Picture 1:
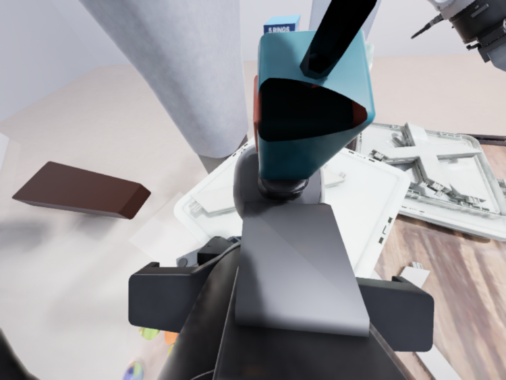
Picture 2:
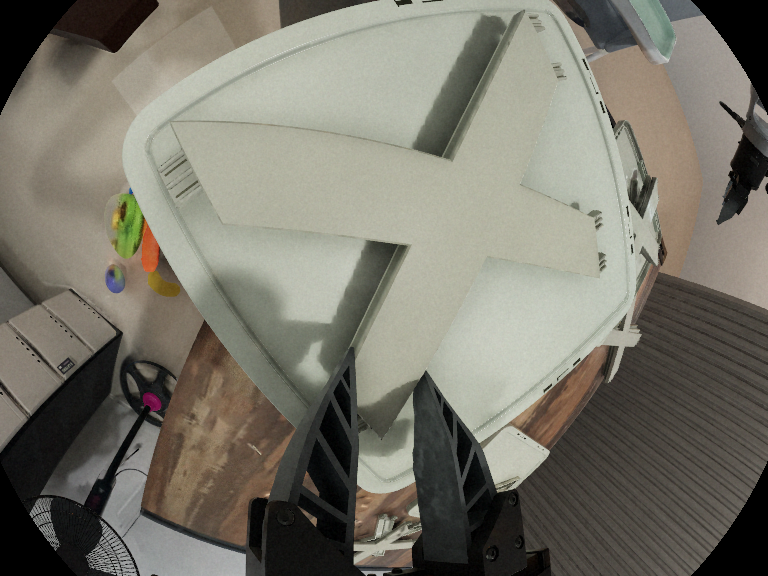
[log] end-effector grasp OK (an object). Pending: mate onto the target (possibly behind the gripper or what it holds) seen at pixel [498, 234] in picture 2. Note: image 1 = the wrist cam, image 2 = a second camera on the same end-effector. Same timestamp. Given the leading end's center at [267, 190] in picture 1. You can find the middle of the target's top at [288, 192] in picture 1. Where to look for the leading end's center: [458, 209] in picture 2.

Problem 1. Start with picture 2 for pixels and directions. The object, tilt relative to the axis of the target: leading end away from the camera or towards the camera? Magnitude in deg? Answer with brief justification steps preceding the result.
If it were straight, the object would be seen about 30° from end-on
It's seen about 32° from end-on
Its tail end leans 32 - 30 = 2° away from the camera, so its leading end points towards the camera
=> 2° towards

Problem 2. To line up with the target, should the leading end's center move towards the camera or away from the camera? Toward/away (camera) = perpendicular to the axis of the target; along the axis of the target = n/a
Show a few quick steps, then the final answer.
Picture 2: leading end at [458, 209], target at [498, 234]
Picture 1: leading end at [267, 190], target at [288, 192]
Let g be the gap along the axis, d the offset away from picture 2's camera, and s the offset downward in picture 2
s ≈ -8.4 mm
In picture 2 it looks -16.7 mm out along the axis: 0.62 g + 0.79 d + 0.04 s = -16.7
In picture 1 it looks -27.9 mm across the axis (right is positive): 0.84 d + 0.55 s = -27.9
Solving: g = 8.9 mm, d = -27.7 mm
=> Away

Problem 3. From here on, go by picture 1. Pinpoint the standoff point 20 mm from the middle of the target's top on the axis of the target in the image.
[289, 184]

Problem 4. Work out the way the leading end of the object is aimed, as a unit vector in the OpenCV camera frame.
[0.05, 0.51, 0.86]

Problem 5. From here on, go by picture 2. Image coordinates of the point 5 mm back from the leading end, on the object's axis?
[465, 210]

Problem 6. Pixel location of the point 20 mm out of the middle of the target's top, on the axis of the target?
[527, 239]

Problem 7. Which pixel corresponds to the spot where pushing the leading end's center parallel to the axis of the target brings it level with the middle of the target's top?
[447, 208]

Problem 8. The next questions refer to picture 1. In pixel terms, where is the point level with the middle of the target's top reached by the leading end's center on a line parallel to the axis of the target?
[267, 193]

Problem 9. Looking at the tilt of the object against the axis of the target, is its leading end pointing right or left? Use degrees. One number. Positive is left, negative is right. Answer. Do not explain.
3

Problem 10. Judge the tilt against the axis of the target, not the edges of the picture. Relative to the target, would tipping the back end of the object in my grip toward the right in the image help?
No
